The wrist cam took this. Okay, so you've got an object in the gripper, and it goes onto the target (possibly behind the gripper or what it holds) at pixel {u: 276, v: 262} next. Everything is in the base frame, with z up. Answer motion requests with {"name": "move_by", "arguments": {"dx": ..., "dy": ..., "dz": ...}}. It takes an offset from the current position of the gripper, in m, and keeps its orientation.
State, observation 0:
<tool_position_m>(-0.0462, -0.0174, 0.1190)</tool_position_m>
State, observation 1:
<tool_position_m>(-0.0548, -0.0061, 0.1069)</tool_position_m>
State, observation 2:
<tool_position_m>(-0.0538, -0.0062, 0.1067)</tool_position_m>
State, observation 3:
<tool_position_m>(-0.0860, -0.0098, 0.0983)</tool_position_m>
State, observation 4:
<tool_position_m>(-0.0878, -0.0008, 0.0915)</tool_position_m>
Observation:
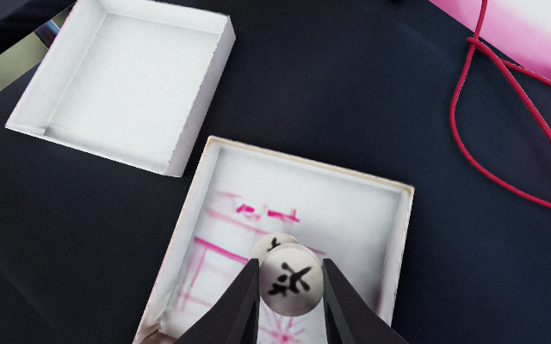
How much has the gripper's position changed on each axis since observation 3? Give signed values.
(-0.0018, 0.0090, -0.0068)
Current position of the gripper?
(-0.0878, -0.0008, 0.0915)
